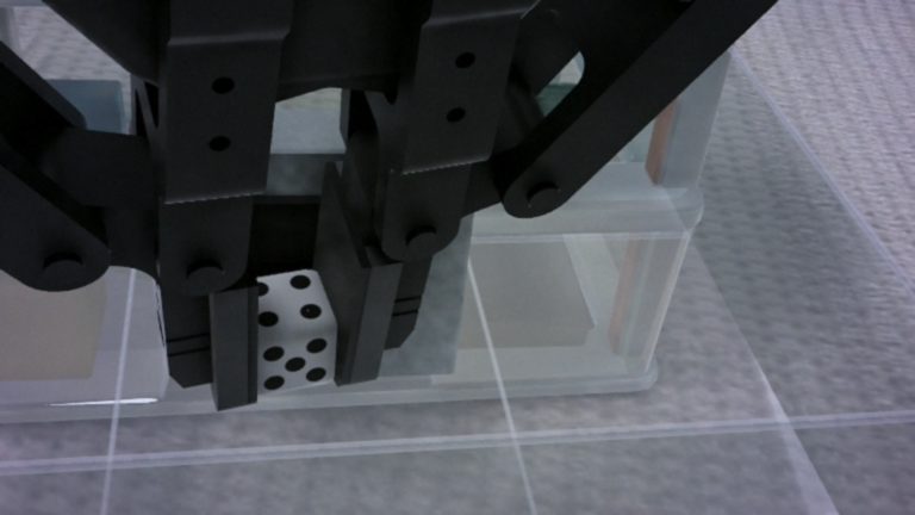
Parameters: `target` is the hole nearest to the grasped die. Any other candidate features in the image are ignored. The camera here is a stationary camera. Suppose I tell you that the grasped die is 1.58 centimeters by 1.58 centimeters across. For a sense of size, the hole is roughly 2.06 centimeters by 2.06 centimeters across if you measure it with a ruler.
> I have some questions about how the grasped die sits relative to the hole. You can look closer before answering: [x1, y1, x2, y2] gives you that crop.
[130, 120, 390, 380]
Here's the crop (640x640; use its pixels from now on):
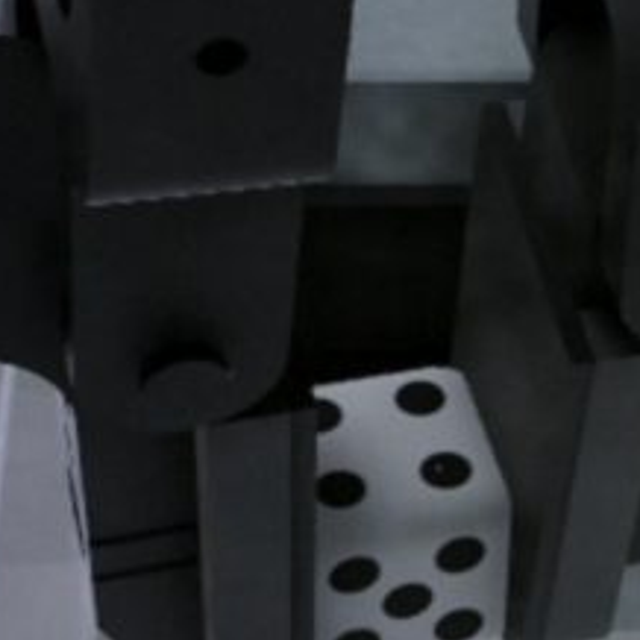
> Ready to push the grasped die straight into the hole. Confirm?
Not yet. Tilt the grasped die's tail end 12° to the left and 5° toward the viewer, pivoting on its leading end. Move the grasped die 5.9 mm toward the viewer. Then guide it straight in.
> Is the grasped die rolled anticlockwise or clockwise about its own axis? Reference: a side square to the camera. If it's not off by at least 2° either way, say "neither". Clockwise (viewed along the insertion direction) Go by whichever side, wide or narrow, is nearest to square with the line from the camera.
Clockwise
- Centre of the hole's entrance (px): (348, 319)
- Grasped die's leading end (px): (356, 445)
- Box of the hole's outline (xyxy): [200, 204, 490, 428]
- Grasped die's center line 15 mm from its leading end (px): (404, 592)
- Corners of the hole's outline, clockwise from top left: (200, 207), (490, 204), (485, 422), (213, 428)
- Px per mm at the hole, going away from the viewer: 10.7
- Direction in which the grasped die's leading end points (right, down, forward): [-0.34, -0.66, 0.67]
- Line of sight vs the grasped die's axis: 46°
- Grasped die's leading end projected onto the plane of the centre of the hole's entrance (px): (355, 381)
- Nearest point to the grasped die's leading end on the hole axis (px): (350, 382)
